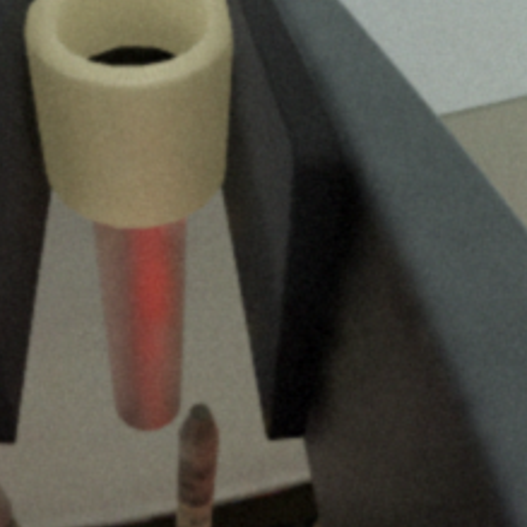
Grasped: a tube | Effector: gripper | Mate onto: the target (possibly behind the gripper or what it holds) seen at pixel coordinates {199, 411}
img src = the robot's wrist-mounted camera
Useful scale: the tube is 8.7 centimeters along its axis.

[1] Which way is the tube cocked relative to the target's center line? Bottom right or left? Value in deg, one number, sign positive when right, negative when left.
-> -1
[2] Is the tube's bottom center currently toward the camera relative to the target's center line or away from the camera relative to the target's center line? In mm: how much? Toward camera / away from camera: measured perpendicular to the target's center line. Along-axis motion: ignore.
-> toward, 3.5 mm
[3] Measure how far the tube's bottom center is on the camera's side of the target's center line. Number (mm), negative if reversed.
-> 3.5
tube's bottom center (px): (147, 401)
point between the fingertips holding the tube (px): (133, 35)
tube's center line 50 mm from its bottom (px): (140, 239)
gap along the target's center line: 12.9 mm
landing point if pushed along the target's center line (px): (150, 428)
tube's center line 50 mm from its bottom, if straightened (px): (134, 239)
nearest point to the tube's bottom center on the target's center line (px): (201, 383)
